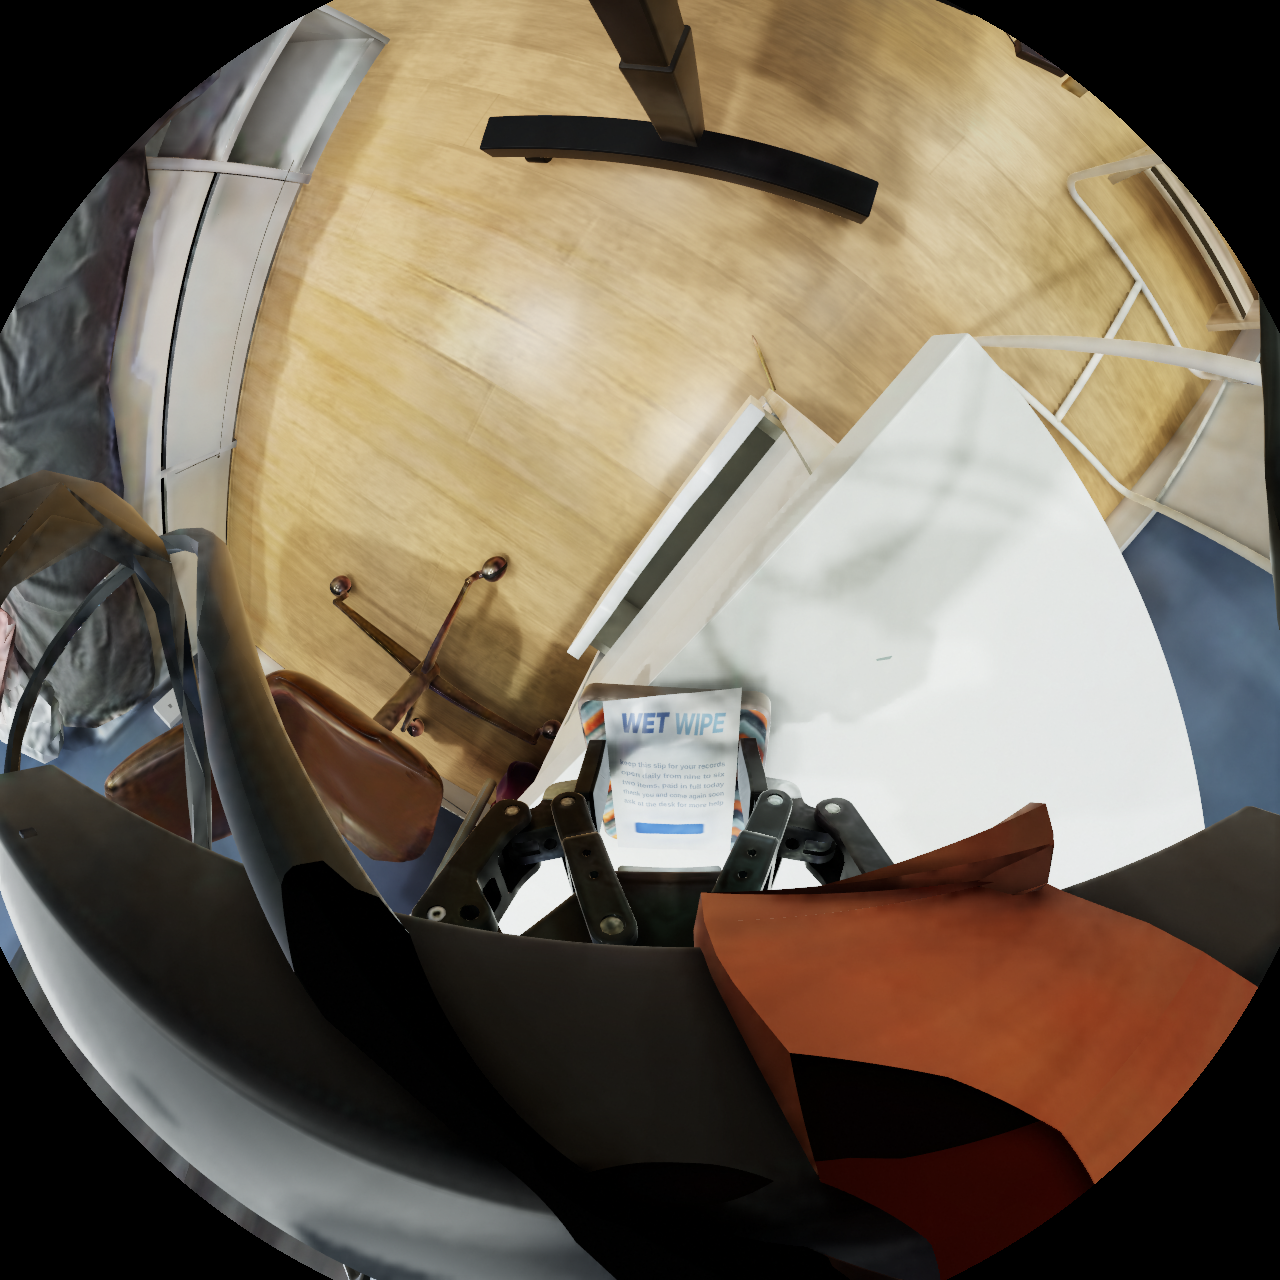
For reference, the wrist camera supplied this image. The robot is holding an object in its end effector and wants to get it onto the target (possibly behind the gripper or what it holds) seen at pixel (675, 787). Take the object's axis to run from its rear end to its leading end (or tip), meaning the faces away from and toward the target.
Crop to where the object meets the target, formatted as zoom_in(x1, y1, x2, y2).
zoom_in(450, 510, 820, 880)
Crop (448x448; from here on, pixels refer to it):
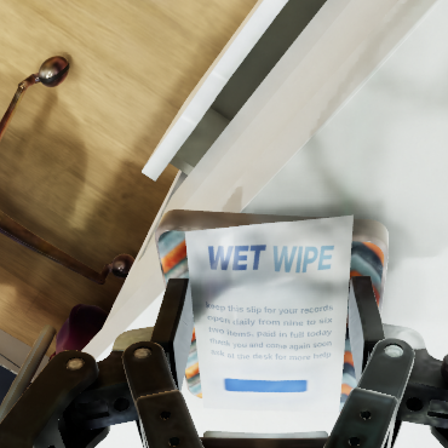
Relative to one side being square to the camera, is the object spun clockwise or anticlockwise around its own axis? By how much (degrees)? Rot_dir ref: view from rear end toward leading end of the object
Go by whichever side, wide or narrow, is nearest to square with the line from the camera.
5° anticlockwise
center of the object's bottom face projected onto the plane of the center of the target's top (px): (273, 306)
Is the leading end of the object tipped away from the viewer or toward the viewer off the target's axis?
away
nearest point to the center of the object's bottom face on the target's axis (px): (268, 355)
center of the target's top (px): (272, 335)
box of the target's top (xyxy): [150, 225, 390, 415]
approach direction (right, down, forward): [0.19, -0.53, 0.82]
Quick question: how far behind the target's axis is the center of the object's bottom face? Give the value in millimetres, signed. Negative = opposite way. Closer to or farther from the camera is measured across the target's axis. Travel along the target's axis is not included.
-17
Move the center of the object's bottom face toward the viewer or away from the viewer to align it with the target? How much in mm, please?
17 mm away
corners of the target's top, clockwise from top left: (150, 225), (390, 239), (366, 415), (188, 398)
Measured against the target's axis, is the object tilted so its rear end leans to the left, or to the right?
right
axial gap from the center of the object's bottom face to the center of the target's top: 10 mm
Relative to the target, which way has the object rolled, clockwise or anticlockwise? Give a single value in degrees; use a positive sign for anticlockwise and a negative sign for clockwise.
0
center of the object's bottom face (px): (269, 326)
